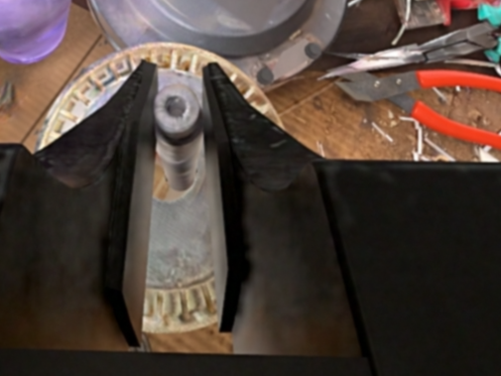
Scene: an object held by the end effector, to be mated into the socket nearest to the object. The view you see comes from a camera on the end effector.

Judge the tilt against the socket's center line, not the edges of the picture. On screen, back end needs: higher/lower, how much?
Lower, 2.9°

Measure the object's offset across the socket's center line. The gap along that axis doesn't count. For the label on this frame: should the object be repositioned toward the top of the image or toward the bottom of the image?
Top

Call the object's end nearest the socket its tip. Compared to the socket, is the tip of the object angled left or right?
Right.

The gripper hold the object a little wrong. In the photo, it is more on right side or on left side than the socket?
Right side

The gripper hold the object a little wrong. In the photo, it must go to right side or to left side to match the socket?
Left side
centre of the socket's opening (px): (168, 169)
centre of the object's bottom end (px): (180, 175)
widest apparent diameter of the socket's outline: 62 px
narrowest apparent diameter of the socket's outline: 57 px
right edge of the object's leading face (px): (195, 174)
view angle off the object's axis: 8.2°
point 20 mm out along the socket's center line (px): (175, 164)
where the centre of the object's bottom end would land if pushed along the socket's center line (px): (178, 176)
